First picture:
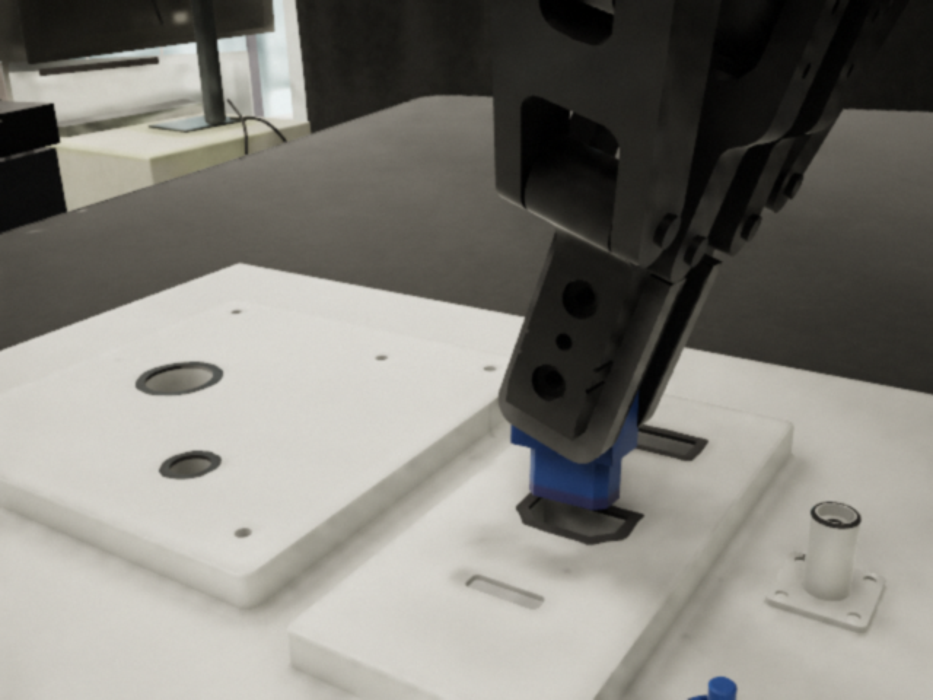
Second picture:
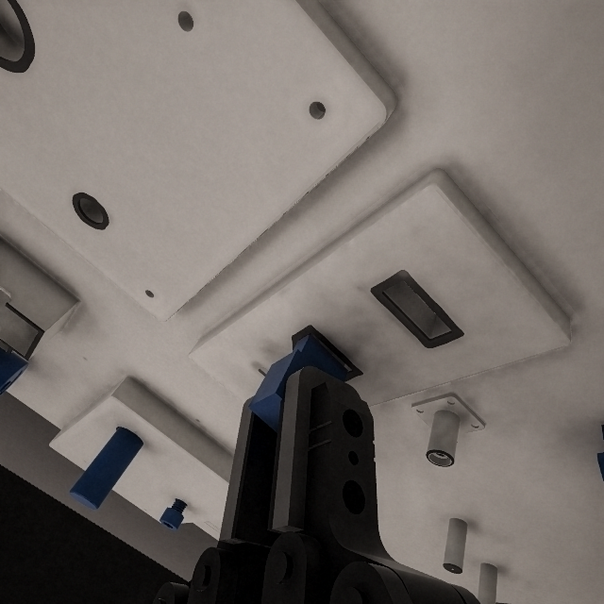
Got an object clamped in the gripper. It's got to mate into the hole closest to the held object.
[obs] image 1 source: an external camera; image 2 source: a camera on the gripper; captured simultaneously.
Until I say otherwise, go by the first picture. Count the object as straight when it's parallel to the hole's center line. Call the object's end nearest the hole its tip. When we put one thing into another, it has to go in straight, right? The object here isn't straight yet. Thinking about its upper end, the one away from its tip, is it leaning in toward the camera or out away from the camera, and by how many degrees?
Out away from the camera, 7 degrees.

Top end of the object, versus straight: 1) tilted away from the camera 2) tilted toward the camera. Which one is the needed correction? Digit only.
2

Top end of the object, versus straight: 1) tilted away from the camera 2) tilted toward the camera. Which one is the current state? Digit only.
1

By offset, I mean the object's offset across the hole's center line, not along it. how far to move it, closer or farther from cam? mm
closer, 3.0 mm

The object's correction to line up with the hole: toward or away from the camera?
Toward
